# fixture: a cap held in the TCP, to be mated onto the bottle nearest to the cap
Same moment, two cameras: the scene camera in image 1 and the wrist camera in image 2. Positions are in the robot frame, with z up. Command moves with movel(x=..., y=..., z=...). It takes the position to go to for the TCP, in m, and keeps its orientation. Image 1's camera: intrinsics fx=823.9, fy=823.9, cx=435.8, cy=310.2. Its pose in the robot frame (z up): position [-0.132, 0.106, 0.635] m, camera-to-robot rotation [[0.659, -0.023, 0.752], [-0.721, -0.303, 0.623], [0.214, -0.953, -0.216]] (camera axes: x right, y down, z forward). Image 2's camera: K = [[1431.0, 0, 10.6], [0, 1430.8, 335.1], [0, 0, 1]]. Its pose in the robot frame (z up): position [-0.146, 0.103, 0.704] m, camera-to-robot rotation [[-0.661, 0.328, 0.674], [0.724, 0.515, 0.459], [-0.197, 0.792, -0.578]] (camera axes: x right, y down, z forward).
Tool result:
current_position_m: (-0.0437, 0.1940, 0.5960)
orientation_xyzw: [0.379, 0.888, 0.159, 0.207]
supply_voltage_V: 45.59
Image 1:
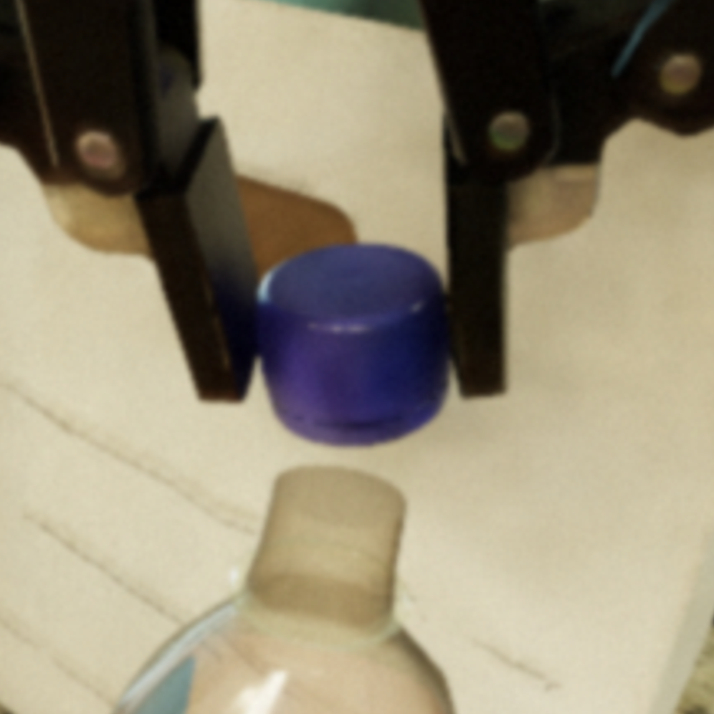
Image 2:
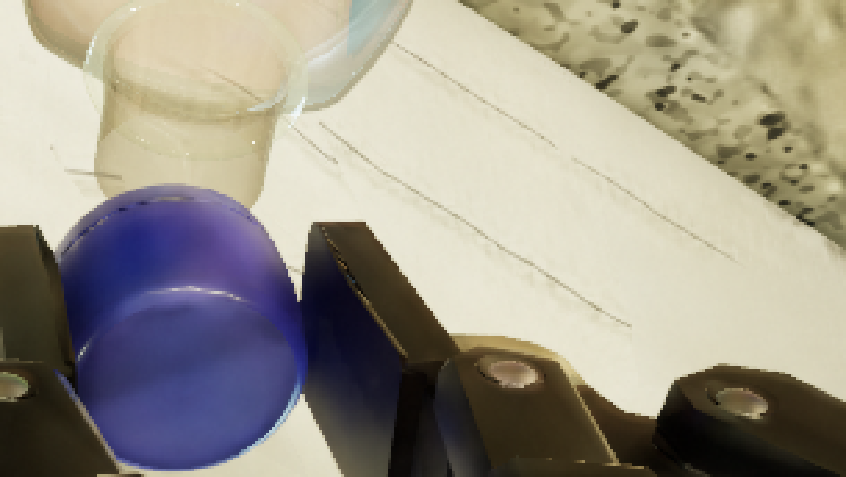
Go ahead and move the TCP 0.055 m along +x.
movel(x=0.0113, y=0.1940, z=0.5960)
